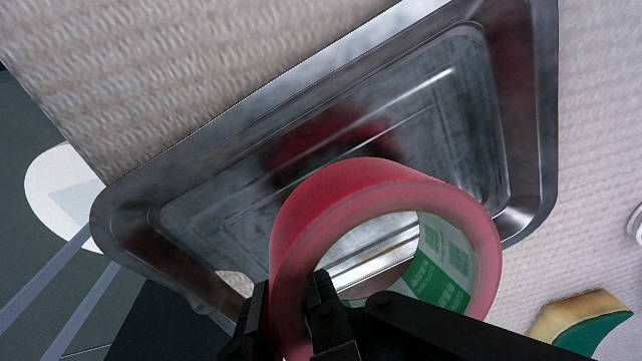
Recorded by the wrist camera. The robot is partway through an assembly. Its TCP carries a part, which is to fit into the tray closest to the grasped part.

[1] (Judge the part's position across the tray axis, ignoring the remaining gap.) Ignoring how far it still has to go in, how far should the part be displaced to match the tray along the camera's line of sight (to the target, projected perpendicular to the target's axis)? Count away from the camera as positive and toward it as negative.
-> -1.6 mm

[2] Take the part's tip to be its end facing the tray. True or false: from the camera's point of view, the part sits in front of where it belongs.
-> False

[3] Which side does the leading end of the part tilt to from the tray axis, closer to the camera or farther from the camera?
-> farther

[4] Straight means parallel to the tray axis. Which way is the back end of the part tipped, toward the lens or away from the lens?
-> Toward the lens

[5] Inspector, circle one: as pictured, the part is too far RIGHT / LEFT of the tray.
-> Left

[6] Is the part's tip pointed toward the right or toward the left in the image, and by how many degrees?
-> Toward the left, 8°
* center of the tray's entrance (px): (353, 223)
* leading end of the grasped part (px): (359, 244)
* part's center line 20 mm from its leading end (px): (372, 264)
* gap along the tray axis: 15.8 mm
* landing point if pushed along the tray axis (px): (352, 225)
